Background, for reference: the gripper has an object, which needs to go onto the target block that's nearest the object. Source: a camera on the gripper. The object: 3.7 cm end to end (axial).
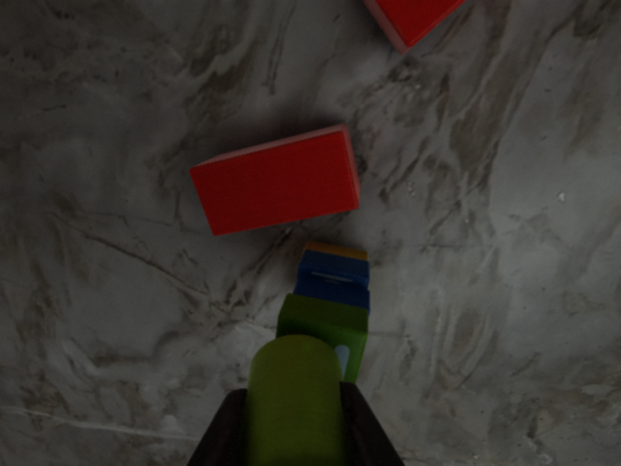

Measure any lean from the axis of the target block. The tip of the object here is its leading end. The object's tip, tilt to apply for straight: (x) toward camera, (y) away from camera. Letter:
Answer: x
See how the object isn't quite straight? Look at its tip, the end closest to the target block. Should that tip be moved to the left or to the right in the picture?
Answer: Right
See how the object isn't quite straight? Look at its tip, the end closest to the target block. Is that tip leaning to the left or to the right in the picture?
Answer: Left
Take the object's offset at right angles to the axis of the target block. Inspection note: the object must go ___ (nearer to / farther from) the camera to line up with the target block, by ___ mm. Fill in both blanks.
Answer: Nearer to, 1.0 mm
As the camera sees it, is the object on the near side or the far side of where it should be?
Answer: the far side
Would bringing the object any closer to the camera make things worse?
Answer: No
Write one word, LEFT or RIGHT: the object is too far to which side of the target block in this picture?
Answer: LEFT
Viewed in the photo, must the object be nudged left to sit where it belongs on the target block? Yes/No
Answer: No
